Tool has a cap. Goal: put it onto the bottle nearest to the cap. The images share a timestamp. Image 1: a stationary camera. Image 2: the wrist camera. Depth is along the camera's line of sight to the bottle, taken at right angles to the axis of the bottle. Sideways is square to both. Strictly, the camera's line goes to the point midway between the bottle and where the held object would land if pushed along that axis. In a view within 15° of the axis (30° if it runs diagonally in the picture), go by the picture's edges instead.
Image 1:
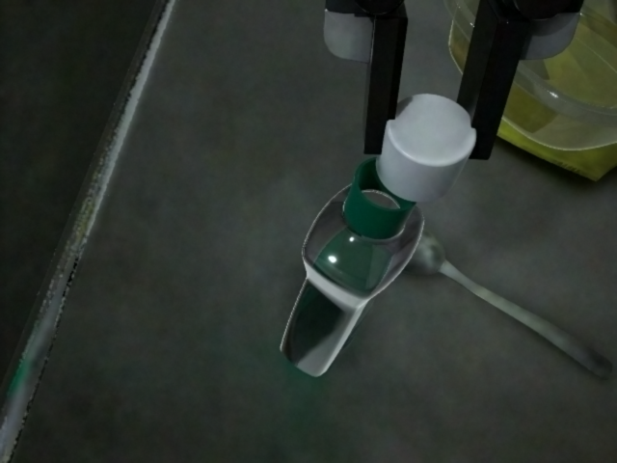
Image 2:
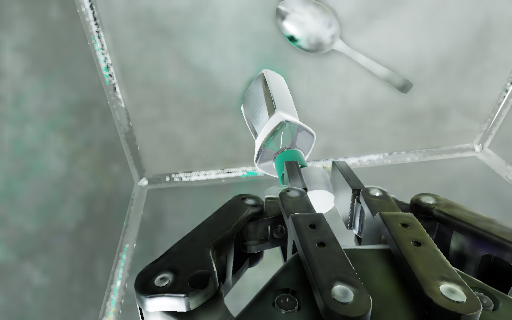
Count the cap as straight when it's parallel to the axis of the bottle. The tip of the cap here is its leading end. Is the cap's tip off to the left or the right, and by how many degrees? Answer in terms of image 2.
The right, 7°
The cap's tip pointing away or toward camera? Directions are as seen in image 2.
toward
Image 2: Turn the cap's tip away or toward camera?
away
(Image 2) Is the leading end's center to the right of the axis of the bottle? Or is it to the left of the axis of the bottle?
right
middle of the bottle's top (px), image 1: x=388, y=183
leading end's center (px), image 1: x=416, y=167
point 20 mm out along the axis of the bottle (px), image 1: x=409, y=136
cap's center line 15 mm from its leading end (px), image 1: x=429, y=134
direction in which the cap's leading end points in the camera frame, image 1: [-0.03, 0.45, 0.89]
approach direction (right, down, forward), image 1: [-0.14, 0.52, 0.84]
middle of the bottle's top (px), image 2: x=295, y=177
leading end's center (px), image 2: x=308, y=180
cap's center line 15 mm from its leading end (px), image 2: x=313, y=199
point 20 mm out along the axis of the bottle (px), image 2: x=304, y=199
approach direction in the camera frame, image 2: [-0.15, -0.60, 0.79]
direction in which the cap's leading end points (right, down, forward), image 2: [-0.06, -0.68, 0.73]
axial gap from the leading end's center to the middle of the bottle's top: 6.3 mm
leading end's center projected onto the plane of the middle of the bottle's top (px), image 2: x=305, y=173
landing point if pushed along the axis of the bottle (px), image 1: x=409, y=180
